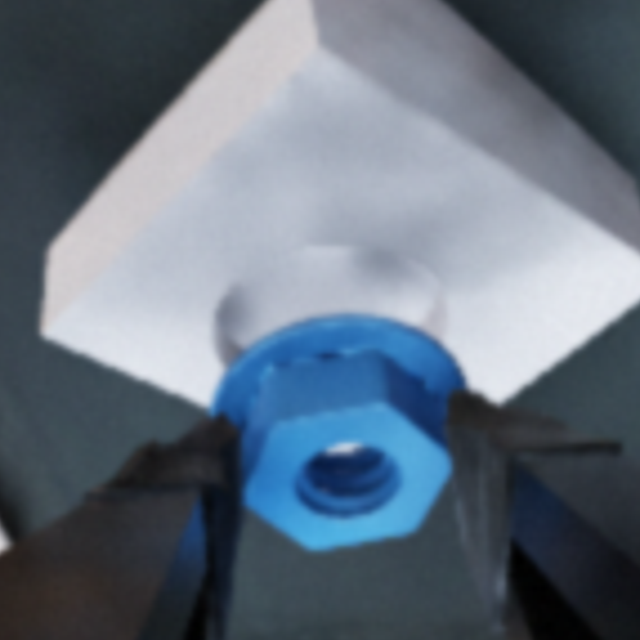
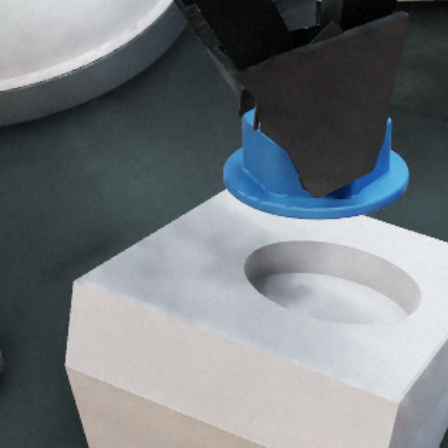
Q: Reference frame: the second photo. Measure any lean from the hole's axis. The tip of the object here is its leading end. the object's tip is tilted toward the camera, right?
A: no

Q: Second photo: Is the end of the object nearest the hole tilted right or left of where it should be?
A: right

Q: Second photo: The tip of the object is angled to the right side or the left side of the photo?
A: It is angled to the right side.

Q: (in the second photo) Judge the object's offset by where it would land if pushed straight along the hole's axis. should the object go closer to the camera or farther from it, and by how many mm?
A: farther from the camera, 4 mm

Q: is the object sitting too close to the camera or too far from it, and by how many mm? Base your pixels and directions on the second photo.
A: too close to the camera, 4 mm

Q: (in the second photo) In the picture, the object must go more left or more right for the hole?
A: More right

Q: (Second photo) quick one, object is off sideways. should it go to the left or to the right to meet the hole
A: to the right
